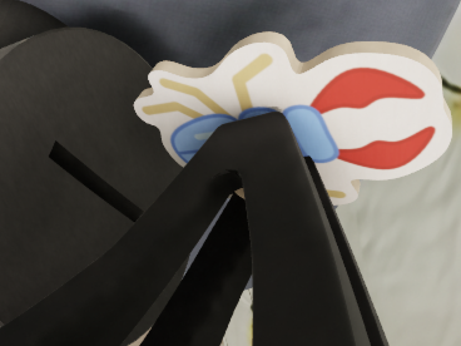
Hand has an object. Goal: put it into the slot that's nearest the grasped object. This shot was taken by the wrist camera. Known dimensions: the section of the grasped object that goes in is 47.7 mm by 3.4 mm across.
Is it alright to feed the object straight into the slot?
Not yet. Swing the object's rear end 9 degrees further from the camera, pivoting on its leading end. Roll it 13 degrees anticlockwise, as seen from its rear end. Shift the object 11.4 mm toward the bottom of the picture and 2.9 mm further from the camera. Then slide it straight in.
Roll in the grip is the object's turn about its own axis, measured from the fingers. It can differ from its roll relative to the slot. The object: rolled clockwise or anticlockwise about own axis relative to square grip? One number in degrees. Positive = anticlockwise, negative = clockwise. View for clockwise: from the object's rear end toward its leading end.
-8
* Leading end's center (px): (171, 149)
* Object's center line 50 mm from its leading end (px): (364, 119)
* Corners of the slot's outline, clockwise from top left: (55, 140), (156, 220), (152, 235), (48, 156)
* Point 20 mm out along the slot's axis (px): (165, 193)
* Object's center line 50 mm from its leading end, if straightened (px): (372, 118)
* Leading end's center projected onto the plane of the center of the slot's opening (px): (100, 156)
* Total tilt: 9 degrees
